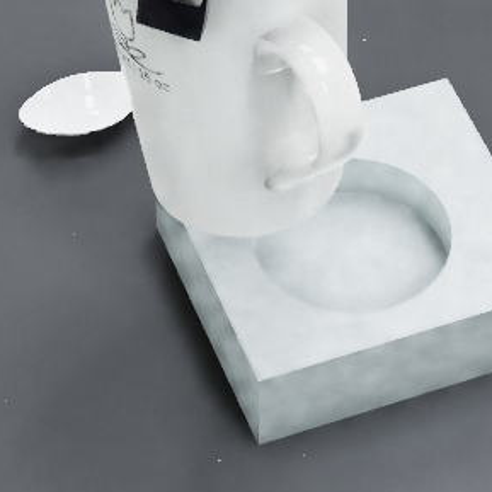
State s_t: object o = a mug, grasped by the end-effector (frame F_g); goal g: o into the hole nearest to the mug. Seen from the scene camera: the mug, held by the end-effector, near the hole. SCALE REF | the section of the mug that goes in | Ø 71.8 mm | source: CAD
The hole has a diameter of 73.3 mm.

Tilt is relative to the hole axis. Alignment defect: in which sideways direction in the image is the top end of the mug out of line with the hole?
Left
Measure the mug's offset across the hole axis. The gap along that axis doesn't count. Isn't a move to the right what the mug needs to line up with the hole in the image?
Yes
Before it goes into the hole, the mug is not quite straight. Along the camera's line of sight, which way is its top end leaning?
Away from the camera
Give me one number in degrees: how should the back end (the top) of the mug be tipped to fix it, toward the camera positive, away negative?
+3.9°
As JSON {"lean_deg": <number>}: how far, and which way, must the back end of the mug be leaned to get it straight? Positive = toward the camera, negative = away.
{"lean_deg": 3.9}
